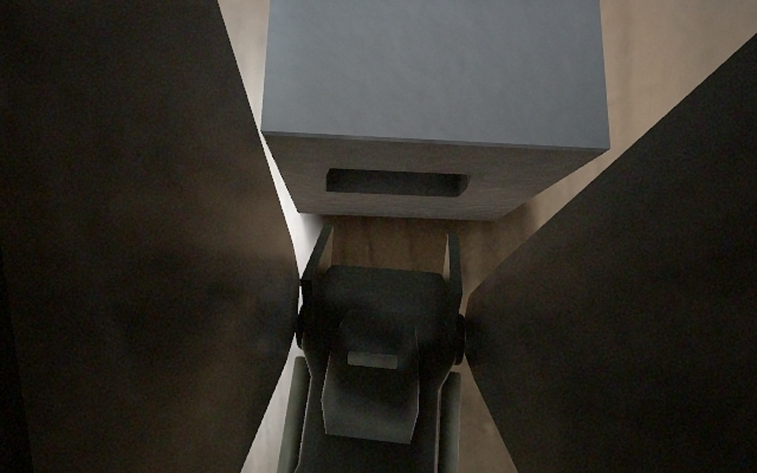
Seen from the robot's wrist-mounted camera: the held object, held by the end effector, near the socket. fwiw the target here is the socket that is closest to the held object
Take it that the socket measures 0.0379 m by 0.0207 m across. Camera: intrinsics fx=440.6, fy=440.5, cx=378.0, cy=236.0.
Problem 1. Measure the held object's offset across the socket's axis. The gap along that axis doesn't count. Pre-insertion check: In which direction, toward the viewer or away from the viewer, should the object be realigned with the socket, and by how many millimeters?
Away from the viewer, 11 mm
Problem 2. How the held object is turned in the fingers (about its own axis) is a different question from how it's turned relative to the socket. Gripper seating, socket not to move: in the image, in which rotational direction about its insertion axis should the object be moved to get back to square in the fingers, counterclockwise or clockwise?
Clockwise
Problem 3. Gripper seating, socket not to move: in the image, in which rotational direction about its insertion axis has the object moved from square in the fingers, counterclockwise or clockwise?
Counterclockwise
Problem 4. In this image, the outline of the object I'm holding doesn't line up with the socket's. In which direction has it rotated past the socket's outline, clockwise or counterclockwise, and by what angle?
Counterclockwise, 9°.
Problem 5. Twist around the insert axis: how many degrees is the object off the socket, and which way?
9°, counterclockwise
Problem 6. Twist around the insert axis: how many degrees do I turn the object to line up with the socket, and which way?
9°, clockwise
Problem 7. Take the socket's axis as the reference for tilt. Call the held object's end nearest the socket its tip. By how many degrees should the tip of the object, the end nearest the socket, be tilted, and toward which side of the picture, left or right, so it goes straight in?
4° to the left
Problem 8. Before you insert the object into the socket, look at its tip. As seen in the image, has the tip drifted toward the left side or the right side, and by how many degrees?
The right side, 4 degrees
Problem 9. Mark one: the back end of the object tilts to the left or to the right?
left
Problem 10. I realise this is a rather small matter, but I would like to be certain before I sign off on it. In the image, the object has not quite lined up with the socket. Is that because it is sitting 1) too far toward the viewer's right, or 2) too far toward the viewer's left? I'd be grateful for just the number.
2
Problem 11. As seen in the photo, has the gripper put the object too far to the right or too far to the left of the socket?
It has put it too far to the left.
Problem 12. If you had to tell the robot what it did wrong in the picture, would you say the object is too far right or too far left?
I'd say it's too far left.
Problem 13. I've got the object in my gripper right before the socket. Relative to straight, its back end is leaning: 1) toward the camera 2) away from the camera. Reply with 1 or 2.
1
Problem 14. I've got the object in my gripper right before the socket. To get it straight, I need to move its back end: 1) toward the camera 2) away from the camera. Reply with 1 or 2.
2
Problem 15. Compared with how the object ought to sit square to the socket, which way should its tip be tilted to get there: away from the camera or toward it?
Toward it
